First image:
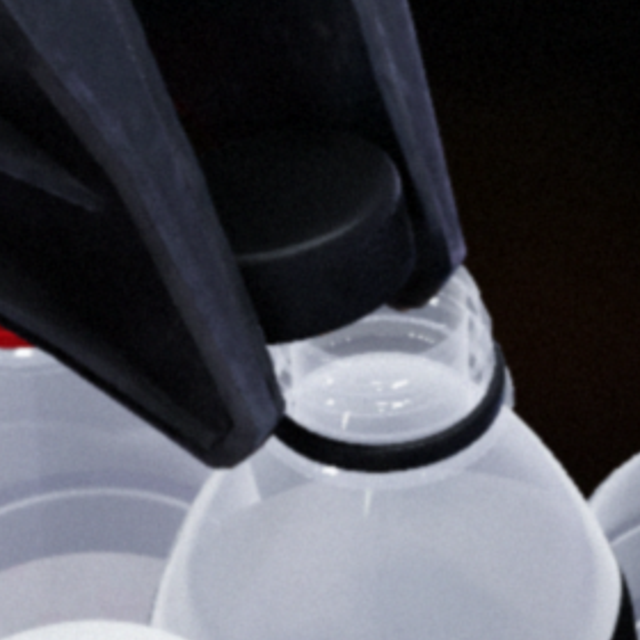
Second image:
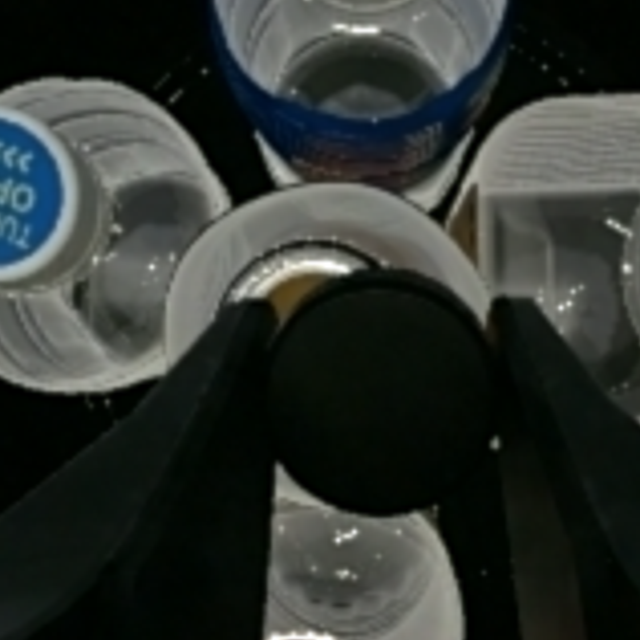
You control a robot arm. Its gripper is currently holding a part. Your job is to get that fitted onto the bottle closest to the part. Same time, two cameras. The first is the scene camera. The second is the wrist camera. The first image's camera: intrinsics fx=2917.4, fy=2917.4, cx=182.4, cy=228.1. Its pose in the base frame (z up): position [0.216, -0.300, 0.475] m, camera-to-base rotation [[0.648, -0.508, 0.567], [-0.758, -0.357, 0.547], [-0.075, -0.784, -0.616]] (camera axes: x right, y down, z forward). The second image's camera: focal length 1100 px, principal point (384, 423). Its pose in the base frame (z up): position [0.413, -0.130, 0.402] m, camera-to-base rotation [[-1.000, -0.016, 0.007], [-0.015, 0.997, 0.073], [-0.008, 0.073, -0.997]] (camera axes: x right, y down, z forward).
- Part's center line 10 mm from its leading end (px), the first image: (272, 202)
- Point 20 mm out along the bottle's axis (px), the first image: (370, 168)
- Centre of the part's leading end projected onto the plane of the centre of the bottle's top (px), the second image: (382, 380)
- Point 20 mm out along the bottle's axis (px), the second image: (295, 345)
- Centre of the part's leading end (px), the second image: (381, 382)
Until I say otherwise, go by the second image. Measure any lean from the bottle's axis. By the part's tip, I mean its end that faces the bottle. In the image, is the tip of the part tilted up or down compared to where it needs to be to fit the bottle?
up
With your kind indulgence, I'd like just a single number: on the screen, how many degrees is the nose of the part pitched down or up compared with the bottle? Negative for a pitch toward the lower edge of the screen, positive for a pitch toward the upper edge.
+11°
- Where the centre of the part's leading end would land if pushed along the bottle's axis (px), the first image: (293, 332)
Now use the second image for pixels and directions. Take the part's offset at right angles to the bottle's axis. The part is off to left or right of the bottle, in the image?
Right
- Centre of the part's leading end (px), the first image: (289, 274)
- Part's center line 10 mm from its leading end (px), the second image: (379, 401)
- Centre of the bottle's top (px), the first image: (376, 301)
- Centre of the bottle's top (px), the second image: (308, 345)
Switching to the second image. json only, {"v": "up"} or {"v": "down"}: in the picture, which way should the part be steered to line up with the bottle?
{"v": "up"}
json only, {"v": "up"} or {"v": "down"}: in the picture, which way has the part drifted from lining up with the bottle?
{"v": "down"}
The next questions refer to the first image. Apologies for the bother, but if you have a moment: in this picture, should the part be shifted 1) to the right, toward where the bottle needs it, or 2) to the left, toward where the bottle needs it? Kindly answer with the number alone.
1
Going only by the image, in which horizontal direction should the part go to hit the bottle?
Rightward
